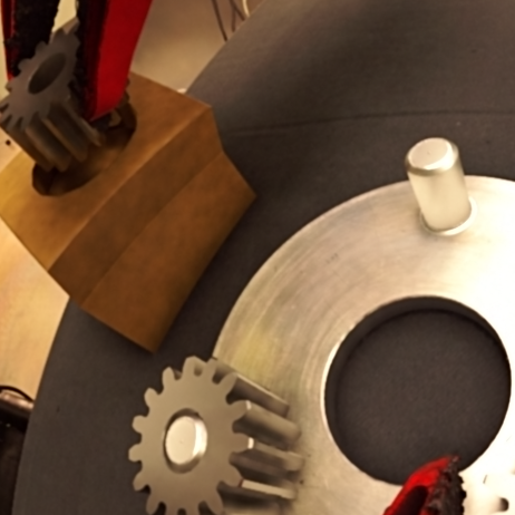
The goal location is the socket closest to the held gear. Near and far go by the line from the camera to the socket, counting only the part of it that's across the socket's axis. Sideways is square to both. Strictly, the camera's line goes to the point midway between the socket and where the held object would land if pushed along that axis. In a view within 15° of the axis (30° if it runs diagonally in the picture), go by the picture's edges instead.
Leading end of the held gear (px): (80, 117)
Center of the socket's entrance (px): (82, 144)
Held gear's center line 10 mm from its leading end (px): (67, 100)
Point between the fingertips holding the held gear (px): (66, 107)
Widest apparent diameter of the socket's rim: 128 px
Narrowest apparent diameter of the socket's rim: 61 px
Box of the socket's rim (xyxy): [31, 100, 137, 196]
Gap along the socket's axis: 5.4 mm
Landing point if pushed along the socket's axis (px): (85, 128)

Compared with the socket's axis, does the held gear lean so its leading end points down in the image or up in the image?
Up

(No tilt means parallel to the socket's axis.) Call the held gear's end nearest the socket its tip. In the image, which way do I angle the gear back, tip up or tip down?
Tip down

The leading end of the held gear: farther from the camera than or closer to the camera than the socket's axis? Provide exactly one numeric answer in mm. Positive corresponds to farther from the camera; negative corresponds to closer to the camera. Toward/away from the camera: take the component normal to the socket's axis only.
8.2

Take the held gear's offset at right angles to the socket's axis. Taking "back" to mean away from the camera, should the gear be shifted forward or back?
forward
